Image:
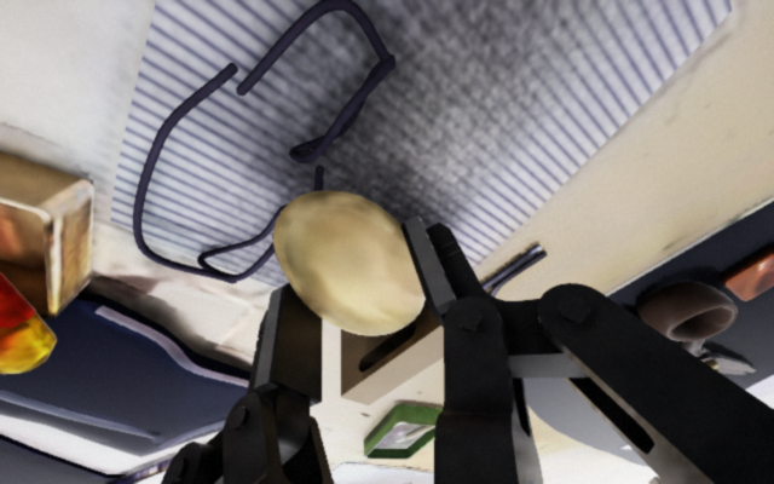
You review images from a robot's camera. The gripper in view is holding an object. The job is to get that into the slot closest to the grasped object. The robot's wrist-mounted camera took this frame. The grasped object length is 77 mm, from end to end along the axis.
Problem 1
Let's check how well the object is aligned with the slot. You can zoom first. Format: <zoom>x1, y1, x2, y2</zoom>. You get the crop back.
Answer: <zoom>140, 50, 550, 460</zoom>
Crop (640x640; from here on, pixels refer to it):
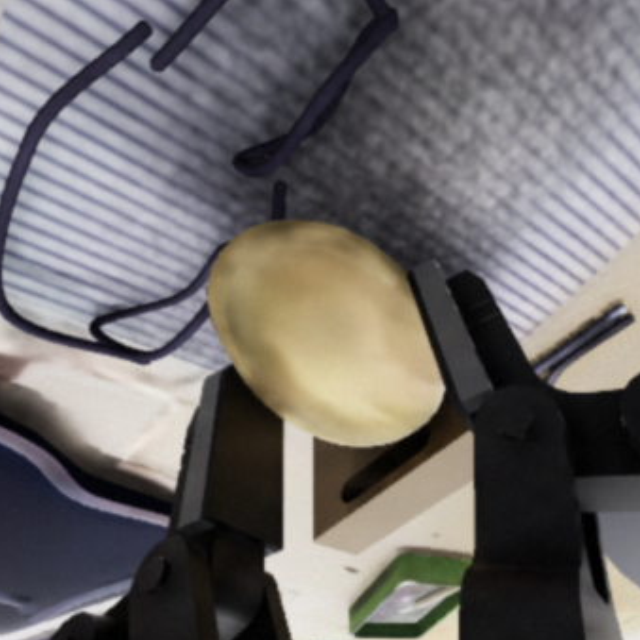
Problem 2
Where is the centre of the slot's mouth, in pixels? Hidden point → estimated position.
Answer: (383, 465)
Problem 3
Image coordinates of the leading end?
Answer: (398, 435)
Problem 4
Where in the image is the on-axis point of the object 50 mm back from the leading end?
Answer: (319, 323)
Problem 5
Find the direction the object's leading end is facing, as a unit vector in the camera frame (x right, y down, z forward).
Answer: [0.36, 0.68, 0.63]
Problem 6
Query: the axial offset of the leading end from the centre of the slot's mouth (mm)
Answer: 2.4 mm
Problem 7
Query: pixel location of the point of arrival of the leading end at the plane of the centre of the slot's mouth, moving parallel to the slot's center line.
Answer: (403, 438)
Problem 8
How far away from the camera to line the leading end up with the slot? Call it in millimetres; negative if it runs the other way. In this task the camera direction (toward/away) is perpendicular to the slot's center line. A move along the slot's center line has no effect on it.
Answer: 4.2
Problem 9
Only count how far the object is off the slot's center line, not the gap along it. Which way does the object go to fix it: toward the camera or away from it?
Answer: Away from the camera, 4.2 mm.
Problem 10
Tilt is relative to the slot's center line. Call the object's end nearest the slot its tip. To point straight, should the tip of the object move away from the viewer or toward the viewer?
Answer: toward
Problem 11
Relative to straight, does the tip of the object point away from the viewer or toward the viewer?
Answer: away
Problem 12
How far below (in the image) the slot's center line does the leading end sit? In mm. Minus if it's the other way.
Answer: -9.5
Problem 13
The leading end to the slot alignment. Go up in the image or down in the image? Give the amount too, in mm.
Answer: Down, 9.5 mm
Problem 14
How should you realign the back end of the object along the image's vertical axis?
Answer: Tilt it down
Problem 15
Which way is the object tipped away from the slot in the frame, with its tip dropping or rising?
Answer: dropping
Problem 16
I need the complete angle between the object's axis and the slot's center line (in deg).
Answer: 25°
